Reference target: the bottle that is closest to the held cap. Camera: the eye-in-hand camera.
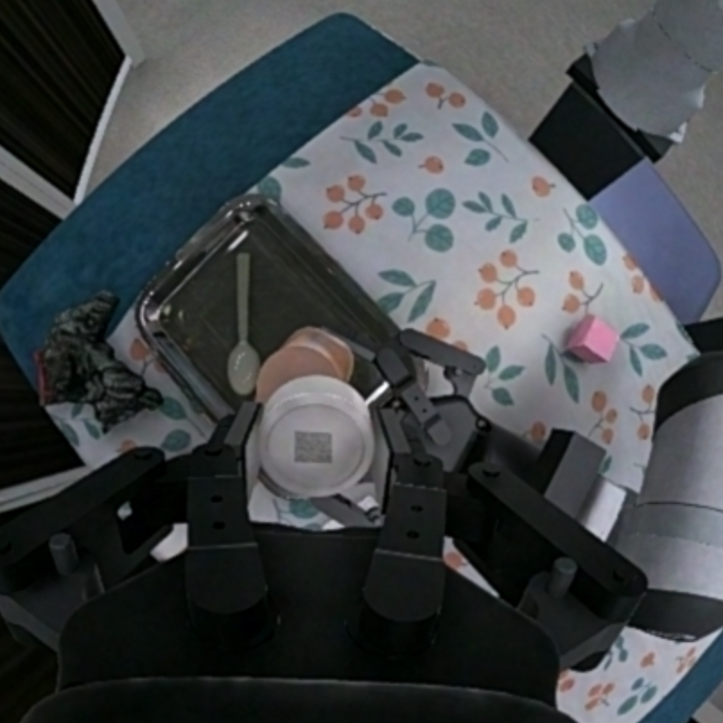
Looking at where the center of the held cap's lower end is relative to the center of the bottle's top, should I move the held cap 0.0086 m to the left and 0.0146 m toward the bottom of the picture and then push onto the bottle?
Not yet. That move goes the wrong way. Swing the held cap's tail end 20° toward the top of the picture, pivoting on its leading end. Move the held cap 0.0086 m to the left and 0.0146 m toward the top of the picture. Then guide it straight on.
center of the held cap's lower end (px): (316, 427)
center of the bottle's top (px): (297, 388)
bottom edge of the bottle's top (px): (297, 431)
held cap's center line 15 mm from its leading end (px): (315, 445)
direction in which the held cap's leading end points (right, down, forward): [0.02, -0.26, 0.96]
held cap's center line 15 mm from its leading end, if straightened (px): (315, 431)
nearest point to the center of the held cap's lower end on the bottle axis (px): (293, 388)
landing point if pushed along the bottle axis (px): (317, 421)
